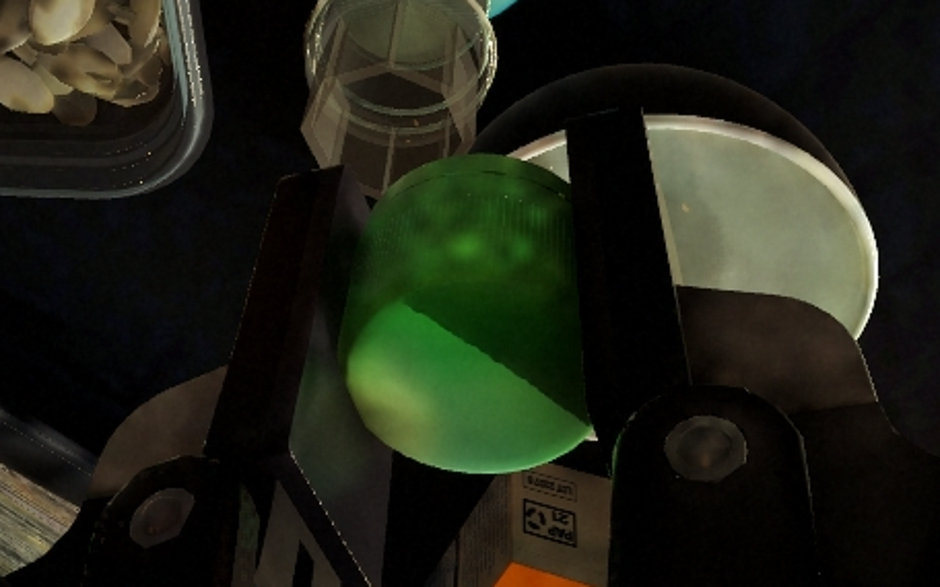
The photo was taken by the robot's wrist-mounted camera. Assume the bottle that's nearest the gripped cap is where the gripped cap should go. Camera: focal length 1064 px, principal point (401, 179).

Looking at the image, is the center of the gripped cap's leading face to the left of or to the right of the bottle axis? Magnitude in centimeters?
right, 1.17 cm

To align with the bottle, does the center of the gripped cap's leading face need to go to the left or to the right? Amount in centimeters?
left, 1.17 cm

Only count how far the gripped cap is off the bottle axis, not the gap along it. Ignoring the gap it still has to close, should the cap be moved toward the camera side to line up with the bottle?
No

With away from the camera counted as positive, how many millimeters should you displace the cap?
1.0 mm

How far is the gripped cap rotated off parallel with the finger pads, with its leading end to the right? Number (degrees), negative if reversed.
0

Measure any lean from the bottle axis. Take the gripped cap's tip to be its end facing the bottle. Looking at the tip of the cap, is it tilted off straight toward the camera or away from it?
Away

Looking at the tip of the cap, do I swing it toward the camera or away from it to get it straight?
Toward

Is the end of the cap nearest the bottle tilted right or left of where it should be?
right

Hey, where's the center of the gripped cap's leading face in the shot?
(483, 255)

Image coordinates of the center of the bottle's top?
(387, 135)

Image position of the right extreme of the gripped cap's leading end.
(605, 268)

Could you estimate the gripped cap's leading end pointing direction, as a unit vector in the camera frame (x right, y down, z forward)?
[0.10, -0.55, 0.83]

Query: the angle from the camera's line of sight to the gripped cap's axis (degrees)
38°

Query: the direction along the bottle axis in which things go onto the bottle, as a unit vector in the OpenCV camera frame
[0.08, -0.62, 0.78]

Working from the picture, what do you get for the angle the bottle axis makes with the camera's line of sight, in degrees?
36°

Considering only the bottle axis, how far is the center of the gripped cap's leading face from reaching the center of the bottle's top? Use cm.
2.07 cm

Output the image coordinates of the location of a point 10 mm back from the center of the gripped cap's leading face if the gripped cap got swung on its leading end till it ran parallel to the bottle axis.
(480, 325)

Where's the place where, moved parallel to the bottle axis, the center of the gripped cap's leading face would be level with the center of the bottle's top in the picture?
(486, 137)

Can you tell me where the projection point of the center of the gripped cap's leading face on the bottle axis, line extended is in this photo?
(369, 251)
